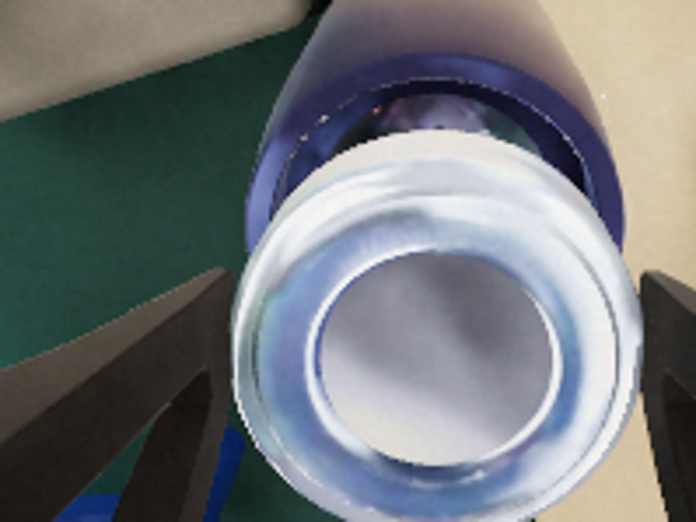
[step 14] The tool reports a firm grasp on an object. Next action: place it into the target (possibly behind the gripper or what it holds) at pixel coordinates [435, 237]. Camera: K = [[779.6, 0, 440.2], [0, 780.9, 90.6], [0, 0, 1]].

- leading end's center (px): [436, 313]
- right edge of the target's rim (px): [601, 237]
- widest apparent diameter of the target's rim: 329 px
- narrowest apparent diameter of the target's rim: 294 px
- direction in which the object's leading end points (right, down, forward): [0.00, -0.20, 0.98]
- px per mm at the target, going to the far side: 4.8
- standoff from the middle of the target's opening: 24.0 mm
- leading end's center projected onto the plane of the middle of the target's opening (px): [437, 240]

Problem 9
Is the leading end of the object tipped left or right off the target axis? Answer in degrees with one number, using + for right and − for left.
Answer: 0.4

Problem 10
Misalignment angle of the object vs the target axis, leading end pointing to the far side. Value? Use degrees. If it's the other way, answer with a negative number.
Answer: 6.1

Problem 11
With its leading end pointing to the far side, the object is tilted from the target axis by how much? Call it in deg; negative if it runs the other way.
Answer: 6.1
